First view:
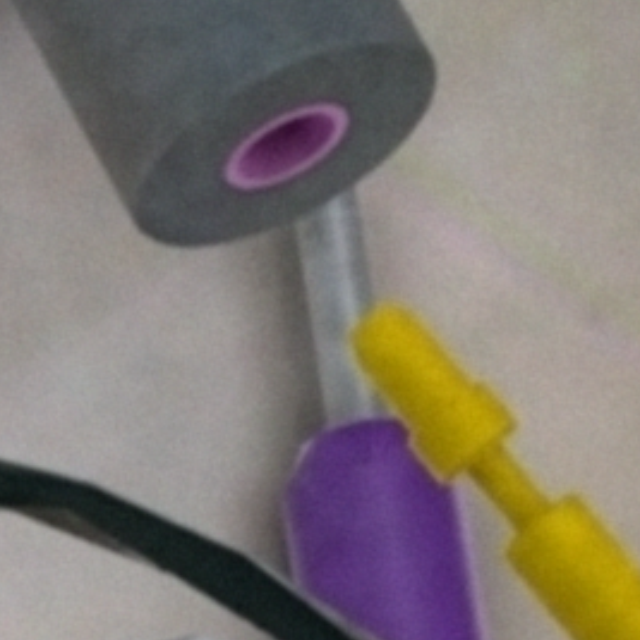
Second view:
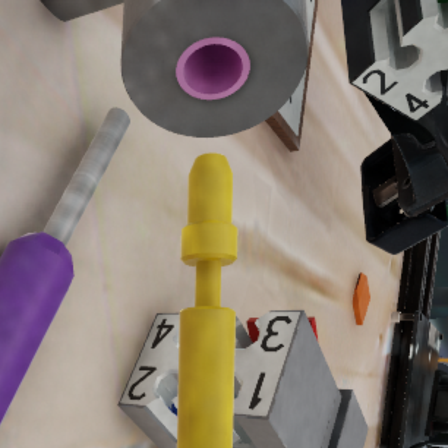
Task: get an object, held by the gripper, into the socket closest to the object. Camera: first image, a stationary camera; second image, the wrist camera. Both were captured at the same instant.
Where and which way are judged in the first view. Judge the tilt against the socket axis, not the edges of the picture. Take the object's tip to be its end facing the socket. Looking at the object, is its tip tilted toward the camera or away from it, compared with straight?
toward
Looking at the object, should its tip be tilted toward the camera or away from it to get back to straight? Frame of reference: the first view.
away
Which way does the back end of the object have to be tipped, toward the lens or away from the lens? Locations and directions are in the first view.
Toward the lens
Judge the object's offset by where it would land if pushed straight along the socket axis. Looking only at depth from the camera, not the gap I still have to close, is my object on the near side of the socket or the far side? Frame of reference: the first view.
It's on the near side.
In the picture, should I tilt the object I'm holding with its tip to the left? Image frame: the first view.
No
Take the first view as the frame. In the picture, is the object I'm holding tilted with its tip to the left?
Yes
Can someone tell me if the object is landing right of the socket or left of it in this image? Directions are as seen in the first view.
It's landing left of it.
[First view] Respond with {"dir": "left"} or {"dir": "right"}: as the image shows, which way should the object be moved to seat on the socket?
{"dir": "right"}
